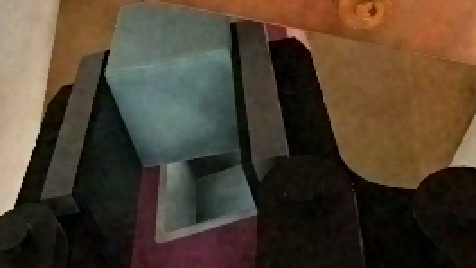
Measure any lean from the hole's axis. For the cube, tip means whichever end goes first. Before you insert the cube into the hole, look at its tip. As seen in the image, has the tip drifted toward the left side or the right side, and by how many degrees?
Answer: The left side, 9 degrees

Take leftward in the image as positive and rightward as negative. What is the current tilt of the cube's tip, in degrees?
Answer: 9°

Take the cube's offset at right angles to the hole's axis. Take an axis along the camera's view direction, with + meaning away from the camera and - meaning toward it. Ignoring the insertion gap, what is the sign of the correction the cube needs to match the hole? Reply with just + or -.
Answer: -

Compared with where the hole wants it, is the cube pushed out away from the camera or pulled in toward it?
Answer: Pushed out

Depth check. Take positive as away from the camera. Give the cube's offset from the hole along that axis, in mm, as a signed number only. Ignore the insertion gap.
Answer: +6.8
